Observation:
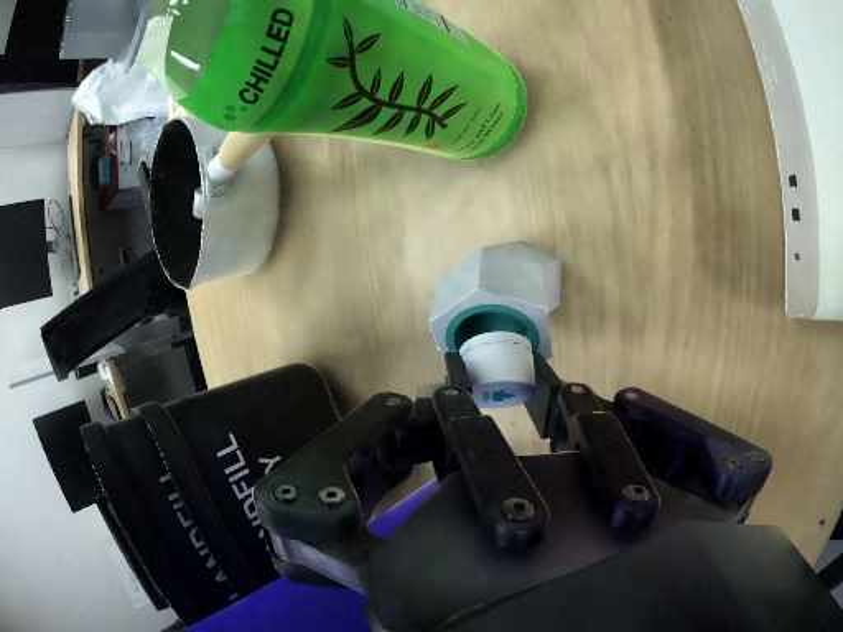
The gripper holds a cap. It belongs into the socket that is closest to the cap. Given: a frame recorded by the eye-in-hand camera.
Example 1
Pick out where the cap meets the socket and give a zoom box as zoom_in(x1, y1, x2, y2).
zoom_in(420, 250, 590, 420)
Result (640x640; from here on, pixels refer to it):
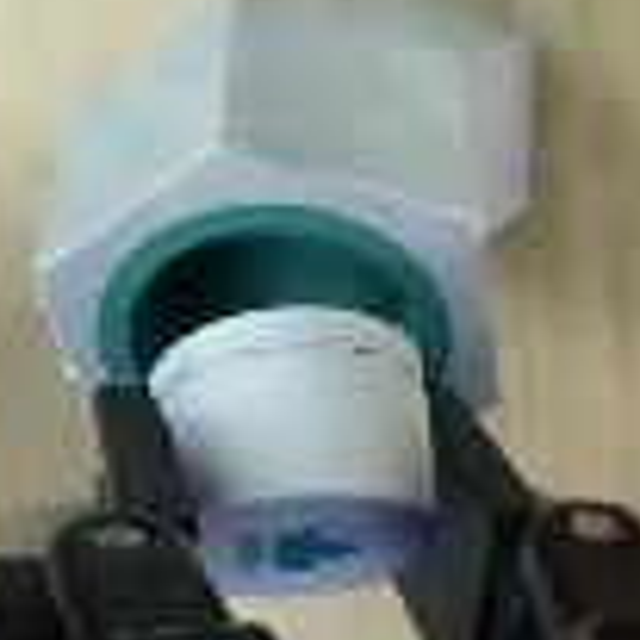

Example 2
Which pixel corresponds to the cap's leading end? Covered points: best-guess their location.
(285, 376)

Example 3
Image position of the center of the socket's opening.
(273, 344)

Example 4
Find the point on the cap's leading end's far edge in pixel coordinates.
(276, 437)

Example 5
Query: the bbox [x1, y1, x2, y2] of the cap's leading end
[150, 305, 418, 437]

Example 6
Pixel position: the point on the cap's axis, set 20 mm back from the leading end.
(298, 545)

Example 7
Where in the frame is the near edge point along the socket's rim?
(278, 231)

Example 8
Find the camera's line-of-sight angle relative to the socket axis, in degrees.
44°

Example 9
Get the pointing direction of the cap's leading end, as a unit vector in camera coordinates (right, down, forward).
[0.02, -0.83, 0.55]

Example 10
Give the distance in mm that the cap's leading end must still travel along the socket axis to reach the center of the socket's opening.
8.0 mm

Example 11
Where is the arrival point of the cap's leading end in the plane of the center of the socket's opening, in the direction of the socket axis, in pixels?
(287, 326)

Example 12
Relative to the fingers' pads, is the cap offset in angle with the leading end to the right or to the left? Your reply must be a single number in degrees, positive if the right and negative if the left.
1

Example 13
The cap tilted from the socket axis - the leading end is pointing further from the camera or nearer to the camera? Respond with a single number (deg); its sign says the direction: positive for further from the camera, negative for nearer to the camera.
-16

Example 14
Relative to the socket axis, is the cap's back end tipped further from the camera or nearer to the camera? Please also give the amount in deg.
further, 16°

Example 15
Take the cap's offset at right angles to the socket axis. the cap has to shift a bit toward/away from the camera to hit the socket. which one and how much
away, 3.0 mm

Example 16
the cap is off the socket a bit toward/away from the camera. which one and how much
toward, 3.0 mm

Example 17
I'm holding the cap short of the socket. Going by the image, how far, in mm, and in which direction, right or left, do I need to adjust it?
1.6 mm, left

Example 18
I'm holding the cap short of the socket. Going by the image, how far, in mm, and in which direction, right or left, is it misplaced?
1.6 mm, right
